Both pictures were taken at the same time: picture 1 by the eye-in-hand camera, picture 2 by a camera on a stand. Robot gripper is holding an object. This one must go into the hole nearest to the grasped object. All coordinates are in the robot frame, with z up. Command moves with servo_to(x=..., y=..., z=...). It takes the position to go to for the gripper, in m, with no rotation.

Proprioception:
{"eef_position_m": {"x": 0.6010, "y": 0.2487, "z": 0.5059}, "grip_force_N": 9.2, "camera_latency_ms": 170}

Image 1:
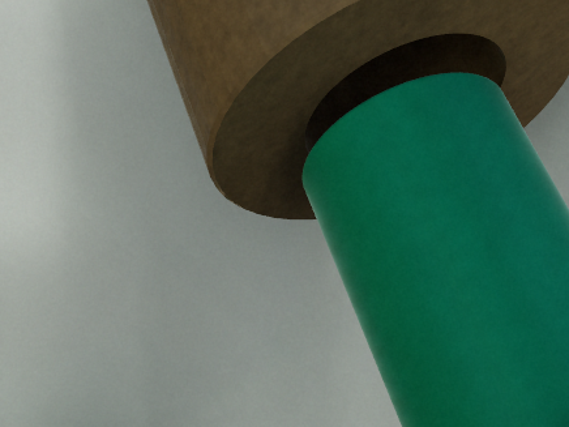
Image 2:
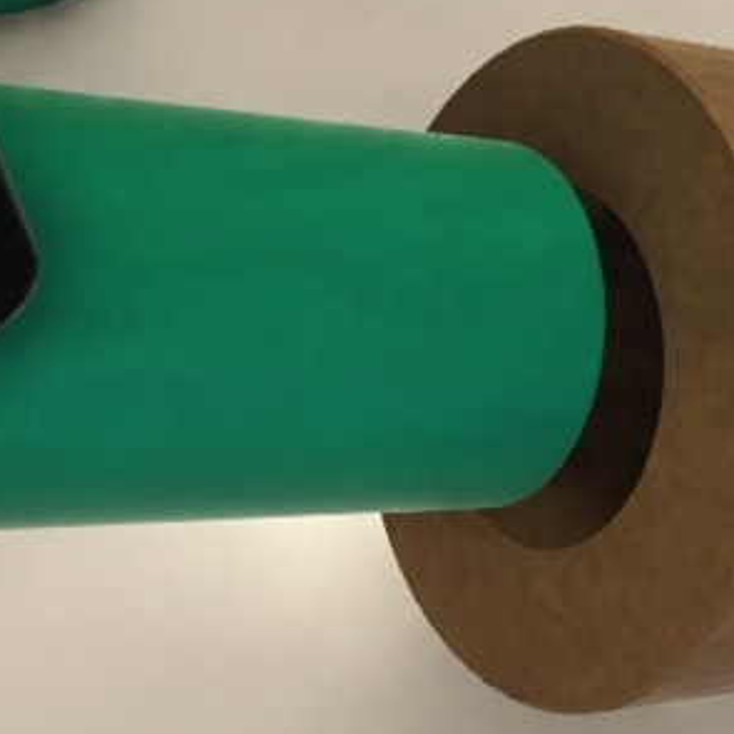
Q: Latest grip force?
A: 9.2 N
